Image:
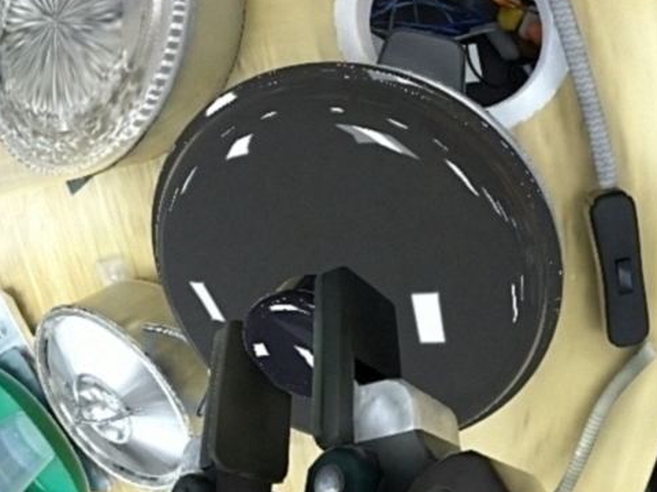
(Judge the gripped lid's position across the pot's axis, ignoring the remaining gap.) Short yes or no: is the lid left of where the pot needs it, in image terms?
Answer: Yes

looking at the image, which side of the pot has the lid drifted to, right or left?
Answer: left

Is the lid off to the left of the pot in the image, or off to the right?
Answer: It's off to the left.

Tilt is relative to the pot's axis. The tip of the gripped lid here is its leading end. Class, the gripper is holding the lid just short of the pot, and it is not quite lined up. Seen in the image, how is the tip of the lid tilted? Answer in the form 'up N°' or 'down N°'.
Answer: up 8°
